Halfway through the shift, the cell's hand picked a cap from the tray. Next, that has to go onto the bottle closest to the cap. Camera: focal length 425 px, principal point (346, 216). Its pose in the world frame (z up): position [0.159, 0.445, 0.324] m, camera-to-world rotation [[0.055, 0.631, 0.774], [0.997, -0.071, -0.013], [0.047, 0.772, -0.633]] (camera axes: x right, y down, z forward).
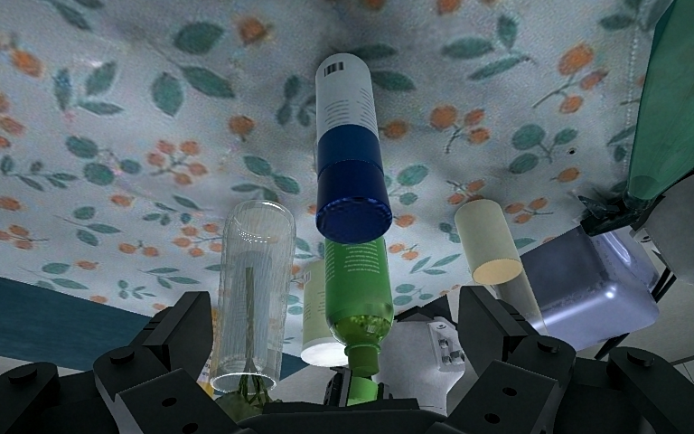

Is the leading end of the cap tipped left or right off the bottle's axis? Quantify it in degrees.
Right, 13 deg
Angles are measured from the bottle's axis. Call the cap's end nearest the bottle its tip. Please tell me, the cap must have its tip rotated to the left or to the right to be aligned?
To the left.
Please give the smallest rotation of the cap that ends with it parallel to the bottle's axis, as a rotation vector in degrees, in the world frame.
[-13, 3, 0]
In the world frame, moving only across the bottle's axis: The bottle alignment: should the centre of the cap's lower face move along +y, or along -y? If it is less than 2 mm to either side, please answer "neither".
+y
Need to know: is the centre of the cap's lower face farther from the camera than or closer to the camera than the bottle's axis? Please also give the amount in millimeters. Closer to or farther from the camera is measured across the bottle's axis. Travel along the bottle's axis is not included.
Unclear from this view: somewhere between 0.0 mm and 11.0 mm farther. A closer look or another angle would help.
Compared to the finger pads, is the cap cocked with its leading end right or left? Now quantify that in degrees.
Left, 2 deg
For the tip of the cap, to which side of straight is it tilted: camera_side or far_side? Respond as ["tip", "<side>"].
["tip", "far_side"]
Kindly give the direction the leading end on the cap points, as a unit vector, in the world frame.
[0.05, 0.22, -0.97]
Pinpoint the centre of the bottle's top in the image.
(363, 371)
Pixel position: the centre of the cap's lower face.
(361, 383)
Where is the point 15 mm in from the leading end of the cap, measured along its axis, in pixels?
(358, 401)
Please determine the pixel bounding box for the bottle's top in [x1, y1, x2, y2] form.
[348, 366, 379, 377]
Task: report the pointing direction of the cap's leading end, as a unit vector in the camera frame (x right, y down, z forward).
[0.18, -0.73, 0.65]
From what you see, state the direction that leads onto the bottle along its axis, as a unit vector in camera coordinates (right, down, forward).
[-0.05, -0.77, 0.63]
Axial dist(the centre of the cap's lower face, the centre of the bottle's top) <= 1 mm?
No
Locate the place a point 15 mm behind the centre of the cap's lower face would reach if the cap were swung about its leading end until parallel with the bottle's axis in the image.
(362, 402)
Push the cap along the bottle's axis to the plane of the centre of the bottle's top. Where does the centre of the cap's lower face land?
(360, 374)
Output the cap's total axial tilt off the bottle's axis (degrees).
13 deg
